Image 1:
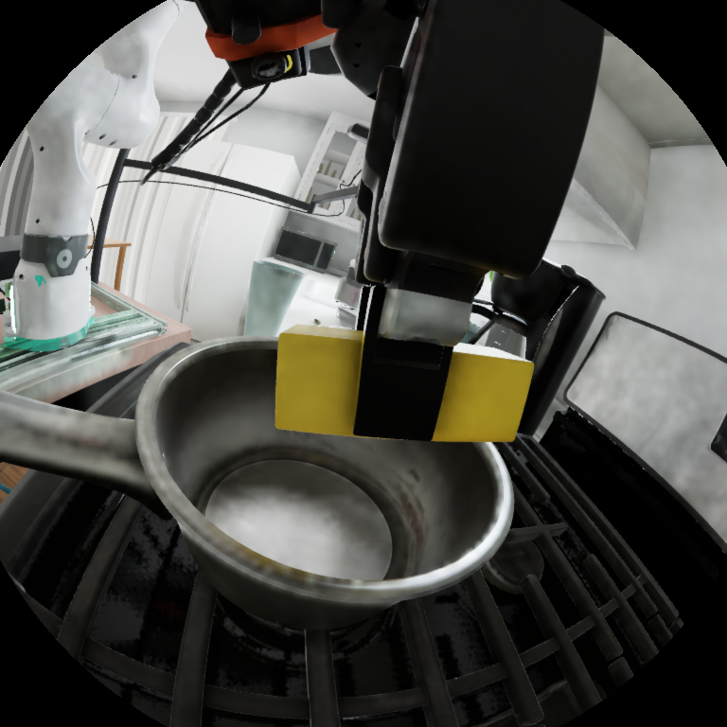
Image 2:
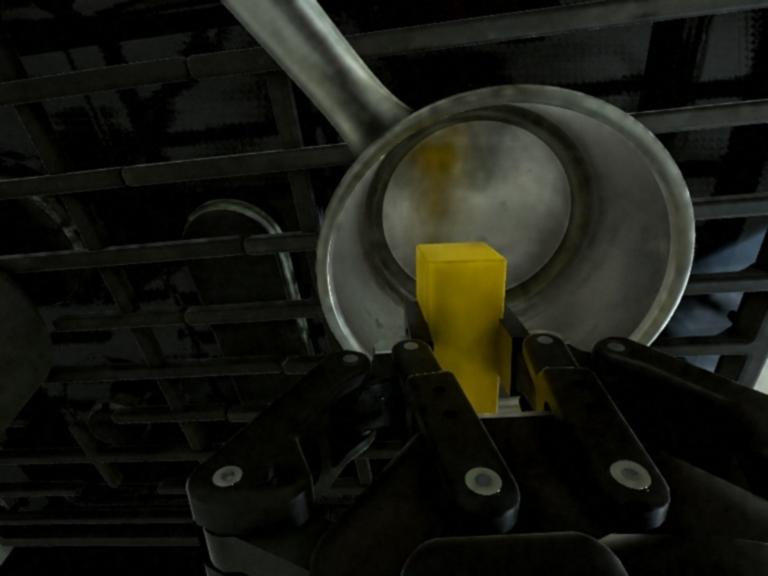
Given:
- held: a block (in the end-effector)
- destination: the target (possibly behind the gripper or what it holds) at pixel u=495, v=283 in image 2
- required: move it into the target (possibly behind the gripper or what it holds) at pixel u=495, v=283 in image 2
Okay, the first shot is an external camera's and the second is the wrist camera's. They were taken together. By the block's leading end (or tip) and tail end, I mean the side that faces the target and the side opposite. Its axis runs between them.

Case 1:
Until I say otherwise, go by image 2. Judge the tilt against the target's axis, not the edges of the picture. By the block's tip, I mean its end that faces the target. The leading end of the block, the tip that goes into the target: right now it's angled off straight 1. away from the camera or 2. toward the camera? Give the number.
1
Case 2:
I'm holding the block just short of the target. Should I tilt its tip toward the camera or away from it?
Toward the camera.
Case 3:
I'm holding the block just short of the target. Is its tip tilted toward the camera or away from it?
Away from the camera.
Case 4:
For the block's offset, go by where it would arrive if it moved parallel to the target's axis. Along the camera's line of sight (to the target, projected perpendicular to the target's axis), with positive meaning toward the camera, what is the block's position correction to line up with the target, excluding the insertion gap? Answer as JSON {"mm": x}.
{"mm": 11}
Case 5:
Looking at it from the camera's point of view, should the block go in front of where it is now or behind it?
front
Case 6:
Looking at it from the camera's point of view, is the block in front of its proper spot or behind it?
behind
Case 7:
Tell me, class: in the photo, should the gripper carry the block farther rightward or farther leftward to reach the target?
It should carry it farther rightward.
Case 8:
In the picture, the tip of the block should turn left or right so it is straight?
right
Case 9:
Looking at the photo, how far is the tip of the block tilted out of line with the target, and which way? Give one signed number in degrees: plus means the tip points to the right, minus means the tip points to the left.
-10°
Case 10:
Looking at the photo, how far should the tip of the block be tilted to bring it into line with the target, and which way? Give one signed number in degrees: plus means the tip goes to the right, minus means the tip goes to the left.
10°
